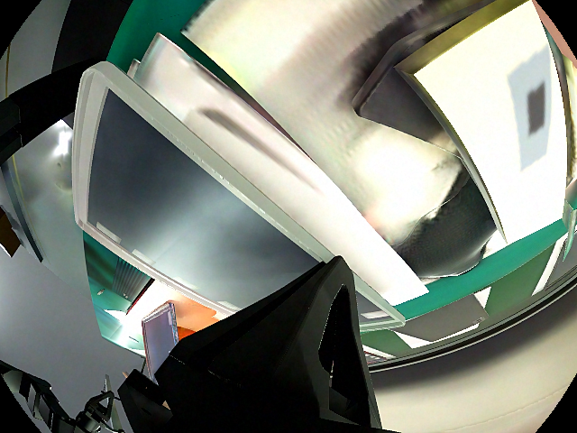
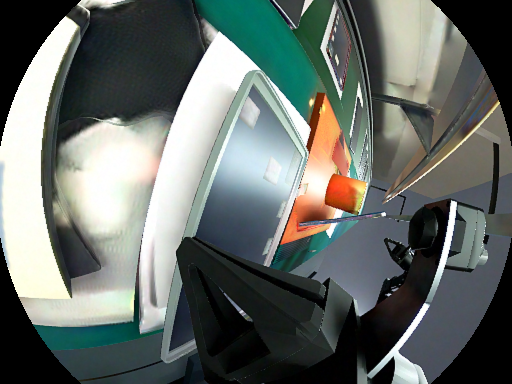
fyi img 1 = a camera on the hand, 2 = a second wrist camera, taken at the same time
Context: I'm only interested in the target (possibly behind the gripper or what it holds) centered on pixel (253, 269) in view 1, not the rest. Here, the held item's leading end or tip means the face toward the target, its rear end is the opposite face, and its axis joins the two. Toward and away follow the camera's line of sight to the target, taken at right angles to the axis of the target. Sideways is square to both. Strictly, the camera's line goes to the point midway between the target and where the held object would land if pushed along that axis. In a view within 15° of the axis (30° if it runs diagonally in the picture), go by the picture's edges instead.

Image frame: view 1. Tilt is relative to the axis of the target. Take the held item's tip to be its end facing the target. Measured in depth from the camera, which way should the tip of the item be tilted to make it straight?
Away from the camera
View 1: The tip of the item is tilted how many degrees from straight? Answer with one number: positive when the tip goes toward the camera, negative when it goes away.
+7°
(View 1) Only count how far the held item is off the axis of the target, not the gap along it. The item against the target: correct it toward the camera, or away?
away
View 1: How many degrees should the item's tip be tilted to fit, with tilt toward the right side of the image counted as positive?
-3°
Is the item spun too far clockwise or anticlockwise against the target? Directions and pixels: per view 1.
clockwise
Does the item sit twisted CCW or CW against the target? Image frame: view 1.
It sits twisted 5° CW.
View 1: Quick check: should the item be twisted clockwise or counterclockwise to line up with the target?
counterclockwise
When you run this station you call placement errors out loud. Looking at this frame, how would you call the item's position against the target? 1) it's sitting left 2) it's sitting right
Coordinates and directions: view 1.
1
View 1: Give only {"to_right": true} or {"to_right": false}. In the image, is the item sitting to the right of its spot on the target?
{"to_right": false}
